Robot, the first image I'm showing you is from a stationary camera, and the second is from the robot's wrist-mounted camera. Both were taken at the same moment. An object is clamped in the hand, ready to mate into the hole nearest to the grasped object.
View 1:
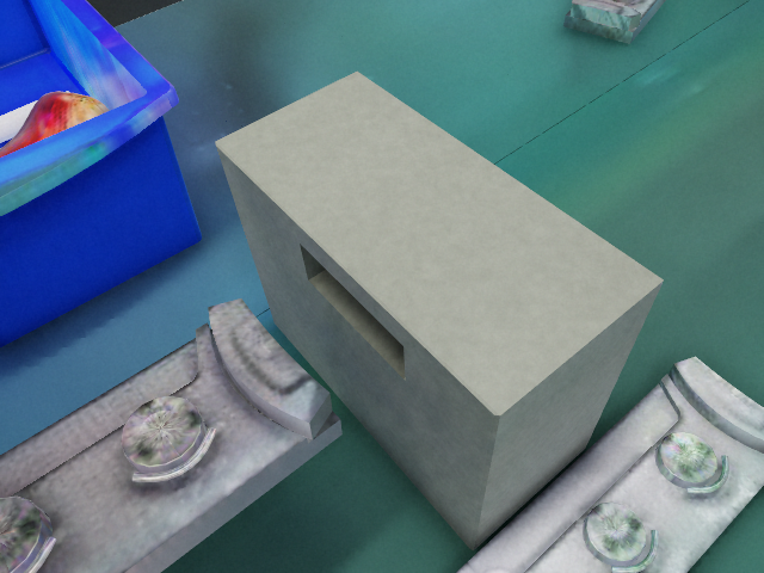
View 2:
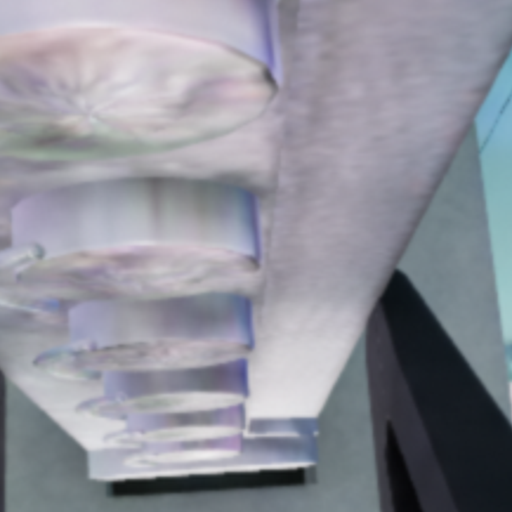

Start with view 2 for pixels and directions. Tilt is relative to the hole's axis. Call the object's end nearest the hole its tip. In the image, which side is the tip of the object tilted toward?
Right

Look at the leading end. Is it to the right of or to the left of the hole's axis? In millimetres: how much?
1.7 mm left

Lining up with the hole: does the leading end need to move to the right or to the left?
Right

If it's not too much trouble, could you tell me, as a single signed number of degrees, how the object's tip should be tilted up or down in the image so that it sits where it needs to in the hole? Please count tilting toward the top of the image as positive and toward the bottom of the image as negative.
-4°

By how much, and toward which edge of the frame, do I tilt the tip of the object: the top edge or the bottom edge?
4° toward the bottom edge
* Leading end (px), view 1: x=287, y=360
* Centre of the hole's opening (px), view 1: x=350, y=309
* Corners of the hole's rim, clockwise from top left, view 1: x=299, y=242, x=403, y=346, x=405, y=380, x=308, y=280
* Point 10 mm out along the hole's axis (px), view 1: x=316, y=332
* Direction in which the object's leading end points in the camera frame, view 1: [0.76, -0.50, 0.42]
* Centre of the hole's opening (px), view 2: x=210, y=452
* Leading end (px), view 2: x=202, y=434
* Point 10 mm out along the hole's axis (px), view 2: x=211, y=443
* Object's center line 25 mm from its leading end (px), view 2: x=199, y=418
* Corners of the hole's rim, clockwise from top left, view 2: x=103, y=420, x=311, y=408, x=317, y=484, x=106, y=497
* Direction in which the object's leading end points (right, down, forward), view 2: [-0.01, 0.25, 0.97]
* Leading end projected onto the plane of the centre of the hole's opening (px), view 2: x=201, y=451
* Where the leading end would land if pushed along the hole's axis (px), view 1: x=355, y=314

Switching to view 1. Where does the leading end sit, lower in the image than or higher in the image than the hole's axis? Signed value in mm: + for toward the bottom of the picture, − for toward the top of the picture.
1.6

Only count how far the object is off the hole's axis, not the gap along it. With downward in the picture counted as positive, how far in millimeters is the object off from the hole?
+1.6 mm
